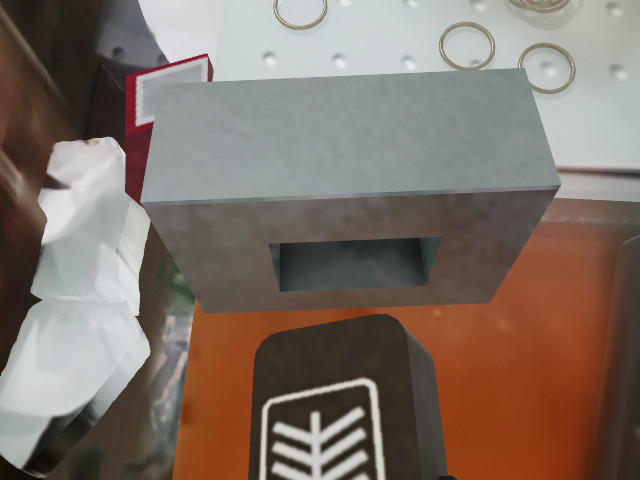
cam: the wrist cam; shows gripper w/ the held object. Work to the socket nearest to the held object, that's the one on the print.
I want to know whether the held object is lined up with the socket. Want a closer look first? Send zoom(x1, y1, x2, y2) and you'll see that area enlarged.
zoom(190, 100, 570, 480)
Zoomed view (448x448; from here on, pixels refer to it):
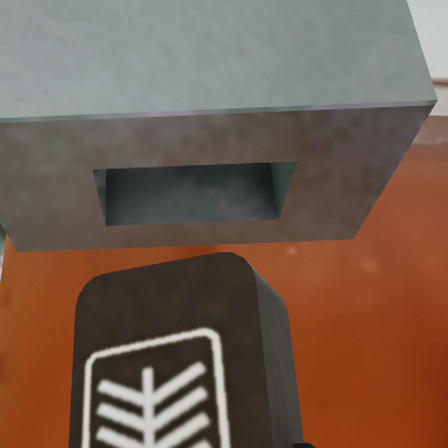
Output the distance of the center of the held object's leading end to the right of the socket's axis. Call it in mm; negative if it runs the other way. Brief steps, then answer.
Leading end at (182, 280), socket at (193, 196)
Gap along the axis ≈ 18.2 mm
Pushed straight in, it lands at (177, 196)
Its miss has a component of 15.4 px to the left
Scale that way ≈ 4.78 px/mm
Offset = 15.4 / 4.78 = 3.2 mm
So: -3.2
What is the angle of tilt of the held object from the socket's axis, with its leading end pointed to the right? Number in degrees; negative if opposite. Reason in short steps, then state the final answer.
Leading end at (182, 280)
20 mm back along its center line: (188, 387)
If it were straight, that would be at (187, 387)
The difference has a component of 0.2 px to the right
At about 5.58 px/mm, that's 0.2 / 5.58 = 0.0 mm
Its back end leans asin(0.0 / 20) = 0° that way
So: 0
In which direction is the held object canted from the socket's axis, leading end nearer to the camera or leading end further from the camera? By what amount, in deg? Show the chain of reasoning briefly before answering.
Leading end at (182, 280)
20 mm back along its center line: (188, 387)
If it were straight, that would be at (187, 387)
The difference has a component of 0.5 px further from the camera
At about 1.09 px/mm, that's 0.5 / 1.09 = 0.5 mm
Its back end leans asin(0.5 / 20) = 1° that way, so its leading end points nearer to the camera
So: 1° nearer
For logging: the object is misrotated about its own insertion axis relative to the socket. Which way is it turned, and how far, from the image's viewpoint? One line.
counterclockwise 23 degrees
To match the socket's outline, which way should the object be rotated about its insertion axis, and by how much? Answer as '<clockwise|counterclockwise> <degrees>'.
clockwise 23
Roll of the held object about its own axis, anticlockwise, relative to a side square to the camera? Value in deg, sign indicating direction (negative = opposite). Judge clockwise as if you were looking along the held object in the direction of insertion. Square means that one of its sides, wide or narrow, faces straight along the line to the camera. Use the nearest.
21
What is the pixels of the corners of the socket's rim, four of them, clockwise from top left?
(92, 169), (297, 161), (278, 219), (105, 226)
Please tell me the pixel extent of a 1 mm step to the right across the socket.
4.8
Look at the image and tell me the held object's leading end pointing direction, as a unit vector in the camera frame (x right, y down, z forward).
[-0.03, -0.88, 0.48]
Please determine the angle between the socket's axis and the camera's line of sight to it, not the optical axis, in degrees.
63
